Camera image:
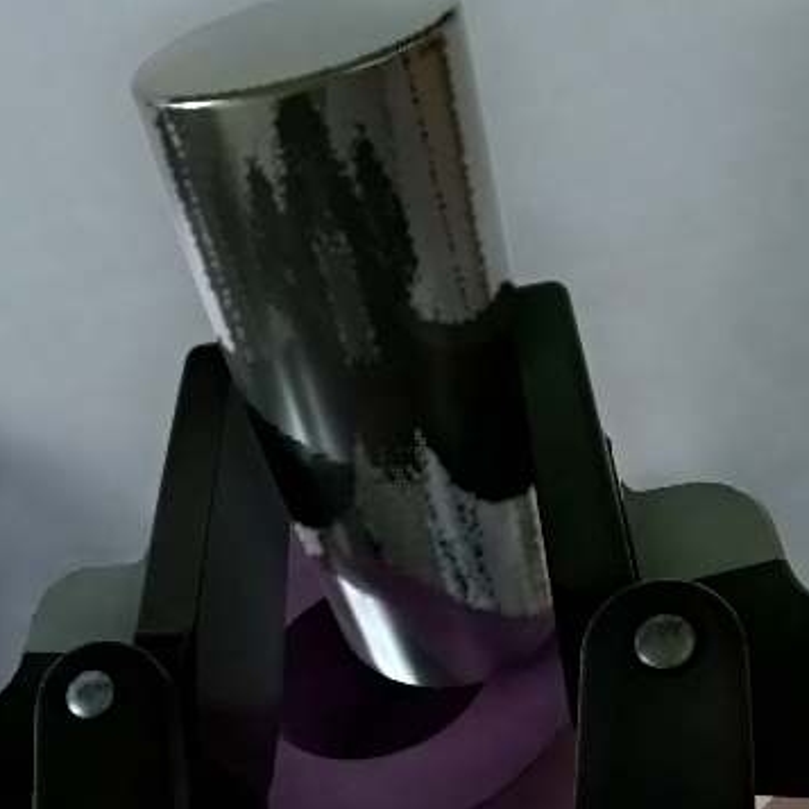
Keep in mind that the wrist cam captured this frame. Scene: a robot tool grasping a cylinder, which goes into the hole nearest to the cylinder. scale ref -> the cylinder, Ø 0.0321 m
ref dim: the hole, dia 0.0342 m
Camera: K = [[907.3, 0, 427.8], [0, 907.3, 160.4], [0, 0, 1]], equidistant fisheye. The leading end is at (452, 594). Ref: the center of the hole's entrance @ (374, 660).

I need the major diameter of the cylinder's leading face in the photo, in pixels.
230 px

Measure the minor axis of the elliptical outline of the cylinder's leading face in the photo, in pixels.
173 px

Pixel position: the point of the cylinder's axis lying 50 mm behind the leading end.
(367, 309)

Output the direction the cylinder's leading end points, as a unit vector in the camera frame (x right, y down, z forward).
[0.20, 0.89, 0.41]

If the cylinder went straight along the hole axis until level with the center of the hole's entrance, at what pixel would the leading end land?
(458, 608)

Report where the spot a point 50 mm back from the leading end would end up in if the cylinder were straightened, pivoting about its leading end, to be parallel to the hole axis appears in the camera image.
(330, 294)

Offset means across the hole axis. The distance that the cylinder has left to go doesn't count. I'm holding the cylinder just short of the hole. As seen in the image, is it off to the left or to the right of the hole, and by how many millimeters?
To the right, 14 mm

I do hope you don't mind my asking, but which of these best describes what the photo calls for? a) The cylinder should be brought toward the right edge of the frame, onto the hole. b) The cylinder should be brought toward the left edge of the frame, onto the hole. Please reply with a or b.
b

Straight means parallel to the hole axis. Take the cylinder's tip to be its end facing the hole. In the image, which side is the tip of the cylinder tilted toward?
Left

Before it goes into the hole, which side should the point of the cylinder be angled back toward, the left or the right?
It should be angled back toward the right.

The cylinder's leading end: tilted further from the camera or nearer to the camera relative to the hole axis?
Further

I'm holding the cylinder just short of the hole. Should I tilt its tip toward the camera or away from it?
Toward the camera.

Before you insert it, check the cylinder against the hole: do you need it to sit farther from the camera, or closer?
Closer

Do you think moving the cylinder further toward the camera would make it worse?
No
